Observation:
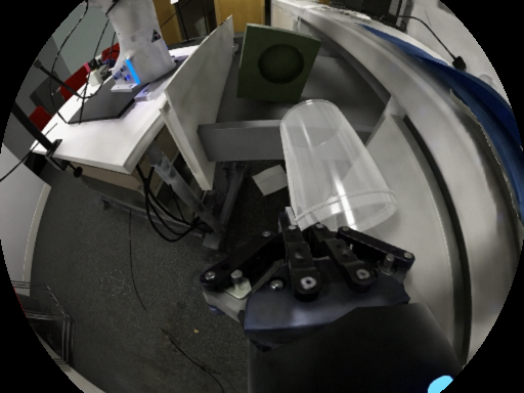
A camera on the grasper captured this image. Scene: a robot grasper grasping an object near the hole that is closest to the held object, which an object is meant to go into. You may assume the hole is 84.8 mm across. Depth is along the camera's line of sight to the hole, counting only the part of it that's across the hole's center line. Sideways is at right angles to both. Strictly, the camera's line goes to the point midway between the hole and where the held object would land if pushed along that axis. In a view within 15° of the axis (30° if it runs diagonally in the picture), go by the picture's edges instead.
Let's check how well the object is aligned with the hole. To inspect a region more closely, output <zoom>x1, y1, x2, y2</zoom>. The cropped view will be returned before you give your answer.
<zoom>150, 10, 440, 300</zoom>
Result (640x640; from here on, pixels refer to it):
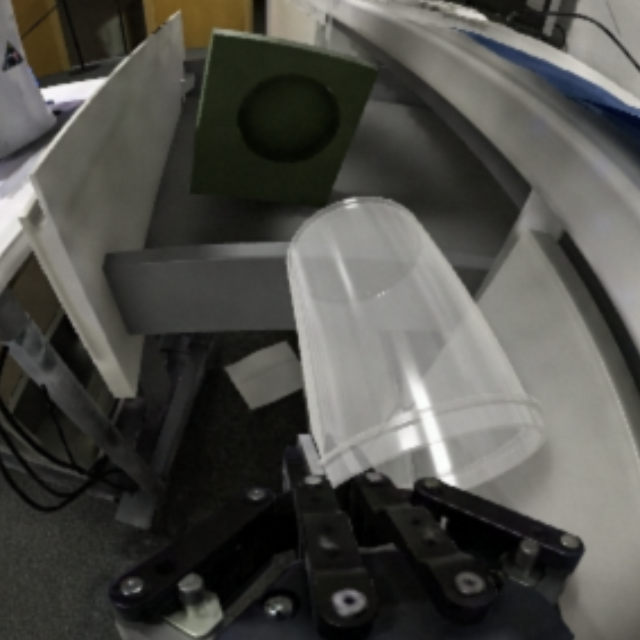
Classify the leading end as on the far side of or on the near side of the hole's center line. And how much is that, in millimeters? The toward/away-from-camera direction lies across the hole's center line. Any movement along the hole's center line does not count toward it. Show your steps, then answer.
Leading end at (356, 254), hole at (289, 120)
Gap along the axis ≈ 160.0 mm
Pushed straight in, it lands at (299, 135)
Its miss has a component of 18.2 px to the far side
Scale that way ≈ 1.04 px/mm
Offset = 18.2 / 1.04 = 17.5 mm
Answer: Far side, 17.5 mm
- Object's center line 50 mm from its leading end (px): (383, 321)
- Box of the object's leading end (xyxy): [286, 195, 421, 301]
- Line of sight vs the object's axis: 45°
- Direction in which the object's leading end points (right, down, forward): [-0.11, -0.88, 0.46]
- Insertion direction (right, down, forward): [-0.11, -0.88, 0.45]
